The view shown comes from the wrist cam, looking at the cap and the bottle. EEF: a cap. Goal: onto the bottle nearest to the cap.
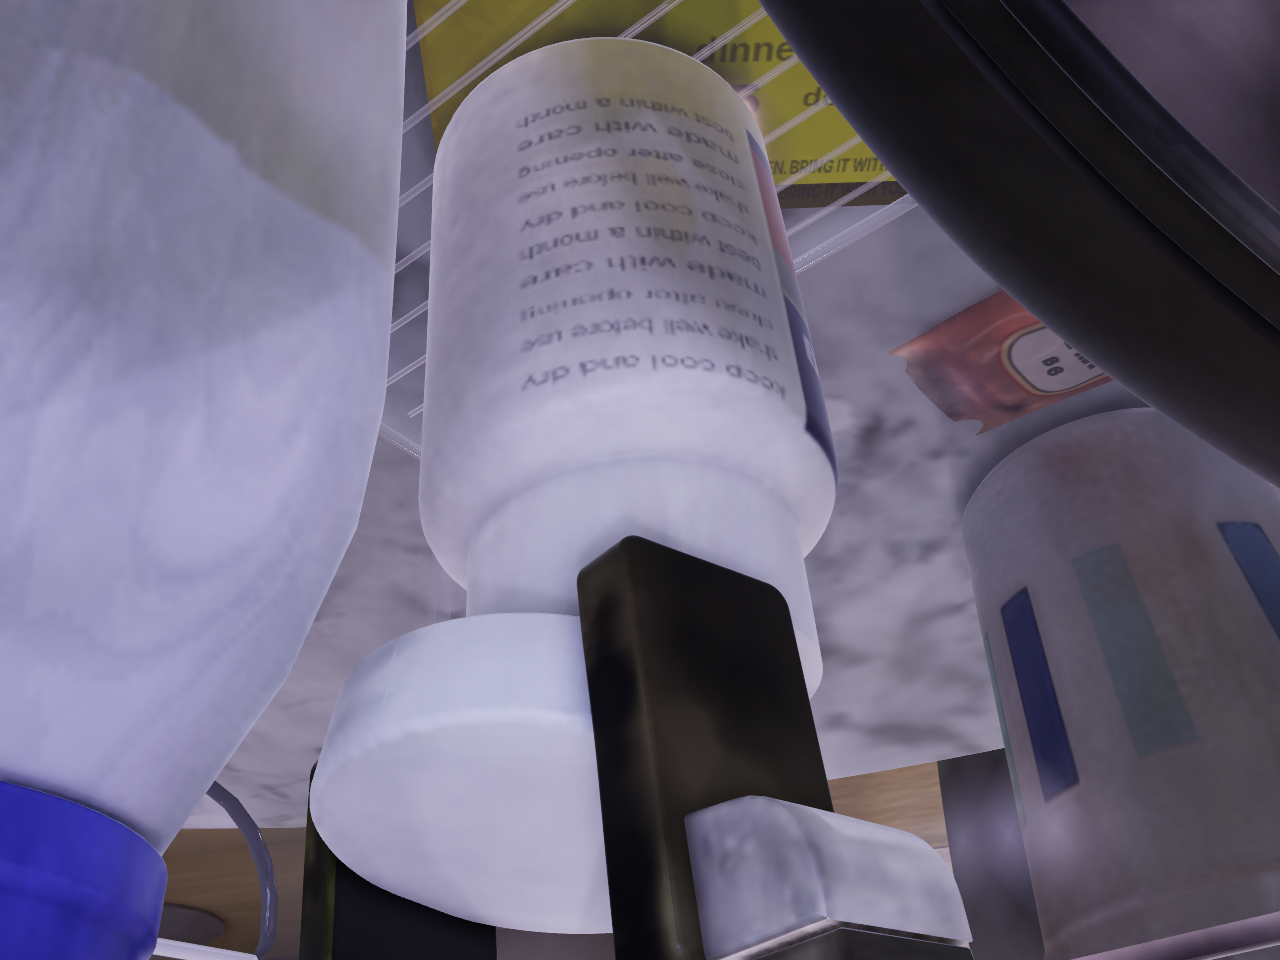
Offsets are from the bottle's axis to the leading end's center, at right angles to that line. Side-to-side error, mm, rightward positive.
-10.3 mm

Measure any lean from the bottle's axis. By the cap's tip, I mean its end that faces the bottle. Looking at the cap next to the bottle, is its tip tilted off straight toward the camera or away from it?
Its tip is tilted off away from the camera.

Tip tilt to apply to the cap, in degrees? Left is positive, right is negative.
+8.0°

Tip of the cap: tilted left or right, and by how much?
Right by 8.0°

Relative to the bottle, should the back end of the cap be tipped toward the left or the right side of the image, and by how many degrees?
Toward the right side, 8.0 degrees

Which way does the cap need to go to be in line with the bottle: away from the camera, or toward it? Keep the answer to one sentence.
It needs to go away from the camera.

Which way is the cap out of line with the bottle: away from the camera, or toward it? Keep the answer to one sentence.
It is out of line toward the camera.
